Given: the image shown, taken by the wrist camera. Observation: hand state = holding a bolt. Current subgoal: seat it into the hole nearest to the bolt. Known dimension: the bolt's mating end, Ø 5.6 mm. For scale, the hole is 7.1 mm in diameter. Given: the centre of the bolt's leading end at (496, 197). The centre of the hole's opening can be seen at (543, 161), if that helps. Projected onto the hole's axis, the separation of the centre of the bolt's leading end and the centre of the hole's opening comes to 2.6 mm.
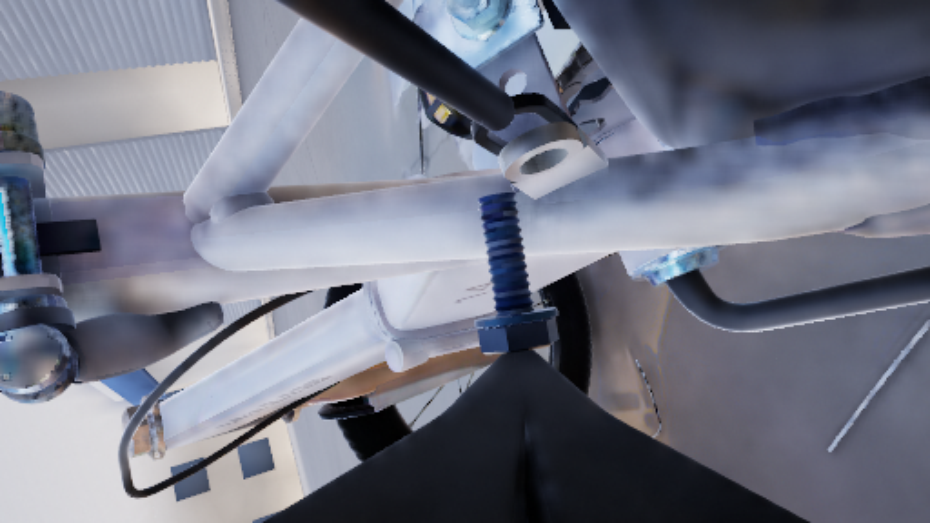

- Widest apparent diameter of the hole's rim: 50 px
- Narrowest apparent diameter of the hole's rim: 18 px
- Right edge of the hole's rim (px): (567, 152)
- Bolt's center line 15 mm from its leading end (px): (513, 299)
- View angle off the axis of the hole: 68°
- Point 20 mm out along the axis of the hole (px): (592, 290)
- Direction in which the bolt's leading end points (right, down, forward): [-0.15, -0.99, 0.06]
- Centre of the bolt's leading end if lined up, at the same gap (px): (549, 177)
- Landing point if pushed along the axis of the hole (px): (490, 181)
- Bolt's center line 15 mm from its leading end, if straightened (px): (530, 293)
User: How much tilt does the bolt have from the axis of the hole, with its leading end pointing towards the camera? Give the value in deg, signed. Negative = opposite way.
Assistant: 10
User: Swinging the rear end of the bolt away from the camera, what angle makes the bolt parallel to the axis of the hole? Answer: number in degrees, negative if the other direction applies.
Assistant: -10
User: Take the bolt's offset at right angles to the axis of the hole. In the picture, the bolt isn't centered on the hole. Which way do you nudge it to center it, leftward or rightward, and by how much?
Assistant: Rightward, 8 mm
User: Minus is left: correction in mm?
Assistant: 8 mm
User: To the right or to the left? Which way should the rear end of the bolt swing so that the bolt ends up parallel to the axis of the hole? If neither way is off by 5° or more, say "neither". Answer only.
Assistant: Right
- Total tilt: 14°
